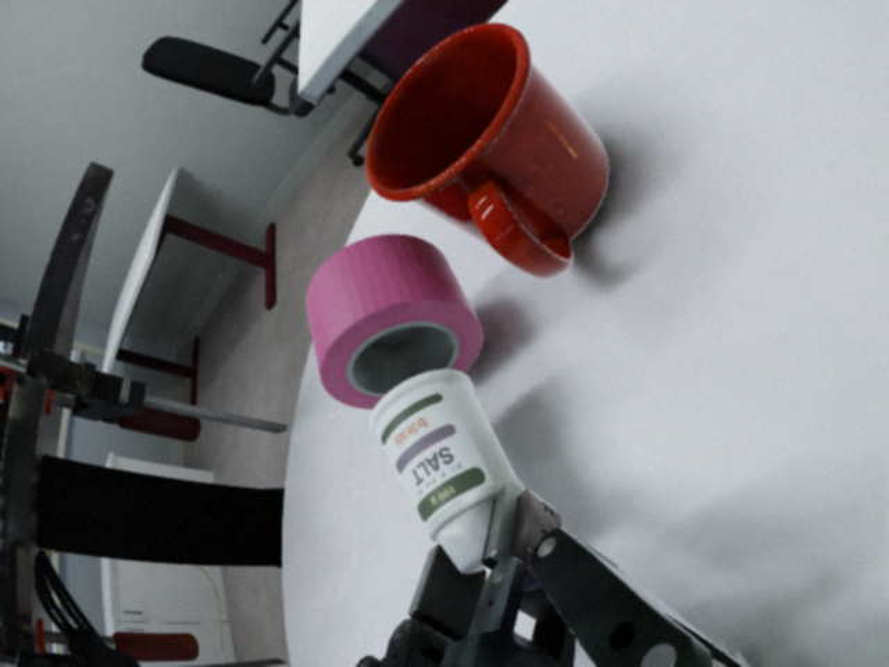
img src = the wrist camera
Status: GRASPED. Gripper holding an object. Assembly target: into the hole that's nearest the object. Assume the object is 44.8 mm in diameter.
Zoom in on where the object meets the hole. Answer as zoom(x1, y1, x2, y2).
zoom(260, 300, 620, 660)
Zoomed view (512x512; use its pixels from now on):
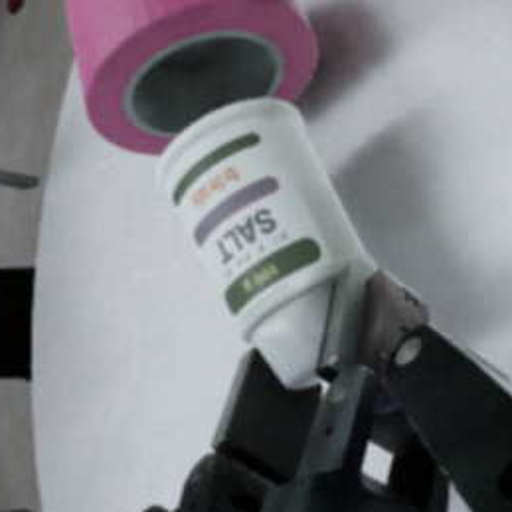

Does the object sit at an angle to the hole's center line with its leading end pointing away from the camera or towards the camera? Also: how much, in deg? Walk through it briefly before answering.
If it were straight, the object would be seen about 61° from end-on
It's seen about 62° from end-on
Its rear end leans 62 - 61 = 1° away from the camera, so its leading end points towards the camera
Answer: towards, 1 degree

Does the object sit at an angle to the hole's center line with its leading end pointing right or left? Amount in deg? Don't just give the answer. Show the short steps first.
Leading end at (228, 148)
50 mm back along its center line: (310, 302)
If it were straight, that would be at (289, 310)
The difference has a component of 22.2 px right
At about 4.02 px/mm, that's 22.2 / 4.02 = 5.5 mm
Its rear end leans asin(5.5 / 50) = 6° that way, so its leading end points left
Answer: left, 6 degrees

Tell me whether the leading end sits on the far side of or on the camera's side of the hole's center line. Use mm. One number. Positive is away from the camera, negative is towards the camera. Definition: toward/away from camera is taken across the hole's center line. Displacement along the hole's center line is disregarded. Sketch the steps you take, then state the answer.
Leading end at (228, 148), hole at (205, 88)
Gap along the axis ≈ 22.7 mm
Pushed straight in, it lands at (206, 87)
Its miss has a component of 1.3 px towards the camera
Scale that way ≈ 1.91 px/mm
Offset = 1.3 / 1.91 = 0.7 mm
Answer: -0.7

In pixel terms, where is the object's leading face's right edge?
(298, 114)

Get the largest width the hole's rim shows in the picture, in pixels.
149 px

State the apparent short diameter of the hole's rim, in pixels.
87 px

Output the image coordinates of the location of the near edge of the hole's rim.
(189, 43)

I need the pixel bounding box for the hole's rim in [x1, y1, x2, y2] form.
[132, 36, 276, 132]

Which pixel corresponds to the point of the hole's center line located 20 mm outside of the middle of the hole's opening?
(225, 142)

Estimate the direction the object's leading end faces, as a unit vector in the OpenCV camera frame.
[-0.43, -0.70, 0.57]
